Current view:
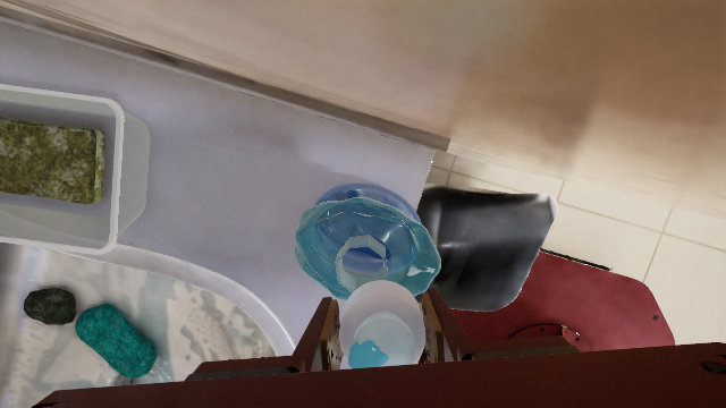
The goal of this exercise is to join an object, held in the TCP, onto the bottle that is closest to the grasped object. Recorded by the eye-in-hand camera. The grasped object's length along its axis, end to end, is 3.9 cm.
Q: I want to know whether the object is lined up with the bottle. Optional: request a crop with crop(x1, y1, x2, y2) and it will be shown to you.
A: crop(270, 178, 500, 408)
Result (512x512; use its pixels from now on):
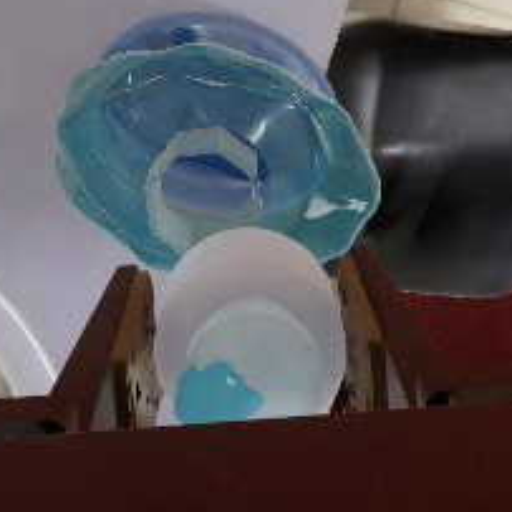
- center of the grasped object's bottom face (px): [248, 313]
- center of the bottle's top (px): [203, 203]
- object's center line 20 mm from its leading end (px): [249, 352]
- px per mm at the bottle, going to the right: 4.8
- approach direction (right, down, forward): [0.03, -0.14, 0.99]
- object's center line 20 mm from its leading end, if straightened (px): [250, 361]
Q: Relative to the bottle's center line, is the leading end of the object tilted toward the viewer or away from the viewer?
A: away
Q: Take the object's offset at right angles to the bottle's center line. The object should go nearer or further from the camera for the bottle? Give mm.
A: Nearer, 9.9 mm.
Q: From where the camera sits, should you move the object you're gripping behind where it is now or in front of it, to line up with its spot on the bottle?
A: In front
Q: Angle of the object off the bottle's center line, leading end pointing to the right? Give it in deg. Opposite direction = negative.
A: 0
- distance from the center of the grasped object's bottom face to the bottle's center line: 13.7 mm
